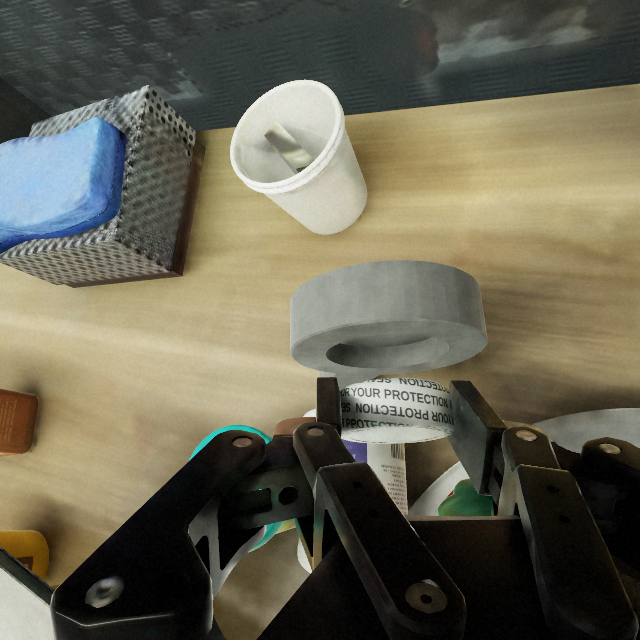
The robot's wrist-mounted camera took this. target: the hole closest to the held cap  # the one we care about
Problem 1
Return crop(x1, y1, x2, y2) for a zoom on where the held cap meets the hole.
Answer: crop(270, 220, 530, 480)
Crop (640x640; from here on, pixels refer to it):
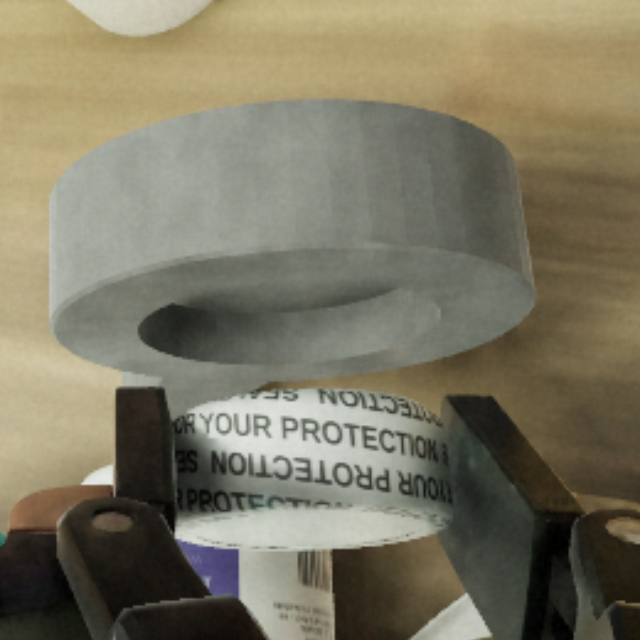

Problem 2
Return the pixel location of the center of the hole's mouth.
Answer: (286, 327)

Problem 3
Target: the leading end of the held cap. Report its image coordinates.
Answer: (300, 422)

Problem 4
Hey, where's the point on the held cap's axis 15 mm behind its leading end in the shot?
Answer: (307, 528)

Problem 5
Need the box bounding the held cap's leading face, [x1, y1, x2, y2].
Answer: [164, 384, 439, 453]

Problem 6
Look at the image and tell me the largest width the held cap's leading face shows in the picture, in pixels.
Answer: 276 px

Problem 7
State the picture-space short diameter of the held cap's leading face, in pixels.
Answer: 67 px

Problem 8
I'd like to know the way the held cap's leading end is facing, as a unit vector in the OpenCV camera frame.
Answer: [-0.01, -0.92, 0.39]

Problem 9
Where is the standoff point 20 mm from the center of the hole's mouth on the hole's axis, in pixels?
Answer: (296, 459)

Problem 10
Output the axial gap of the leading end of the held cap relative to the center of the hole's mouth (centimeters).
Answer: 1.6 cm

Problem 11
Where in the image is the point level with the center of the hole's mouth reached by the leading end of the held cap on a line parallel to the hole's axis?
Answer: (292, 316)

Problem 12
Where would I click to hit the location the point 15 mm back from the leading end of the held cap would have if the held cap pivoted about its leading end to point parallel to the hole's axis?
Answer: (308, 529)

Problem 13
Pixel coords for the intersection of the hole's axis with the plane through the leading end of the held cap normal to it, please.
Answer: (294, 430)

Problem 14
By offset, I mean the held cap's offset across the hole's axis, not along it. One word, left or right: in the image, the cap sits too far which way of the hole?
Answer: right

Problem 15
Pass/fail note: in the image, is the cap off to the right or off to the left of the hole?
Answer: Off to the right

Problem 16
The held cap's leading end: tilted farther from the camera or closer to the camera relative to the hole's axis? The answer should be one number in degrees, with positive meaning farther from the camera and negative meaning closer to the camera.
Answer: 2.9

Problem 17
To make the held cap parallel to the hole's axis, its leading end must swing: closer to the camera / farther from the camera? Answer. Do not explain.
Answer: Closer

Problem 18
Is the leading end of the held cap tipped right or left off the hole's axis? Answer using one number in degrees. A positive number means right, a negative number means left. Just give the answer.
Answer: 0.3

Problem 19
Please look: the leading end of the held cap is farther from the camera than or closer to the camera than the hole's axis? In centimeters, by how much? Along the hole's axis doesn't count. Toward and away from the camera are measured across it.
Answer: Closer, 0.6 cm

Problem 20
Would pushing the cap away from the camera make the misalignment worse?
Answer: No
